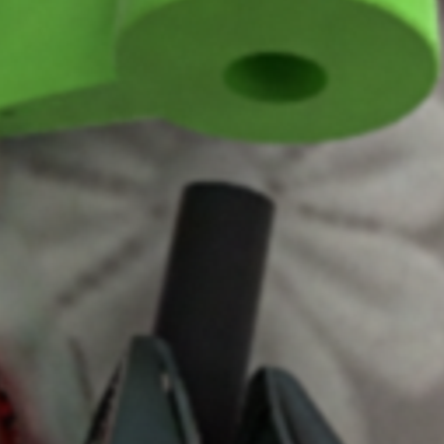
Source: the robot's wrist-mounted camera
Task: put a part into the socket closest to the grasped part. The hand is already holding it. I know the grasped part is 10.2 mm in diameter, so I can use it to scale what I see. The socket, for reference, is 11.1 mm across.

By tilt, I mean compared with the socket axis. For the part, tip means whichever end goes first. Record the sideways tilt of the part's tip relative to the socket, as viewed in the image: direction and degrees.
Right, 7°
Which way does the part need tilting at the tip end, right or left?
Left
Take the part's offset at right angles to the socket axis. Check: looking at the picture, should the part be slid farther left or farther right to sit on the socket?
Farther right
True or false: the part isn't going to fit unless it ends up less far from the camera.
True
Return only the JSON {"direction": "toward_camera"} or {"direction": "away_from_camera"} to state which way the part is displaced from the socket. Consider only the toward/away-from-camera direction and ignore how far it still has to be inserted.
{"direction": "away_from_camera"}
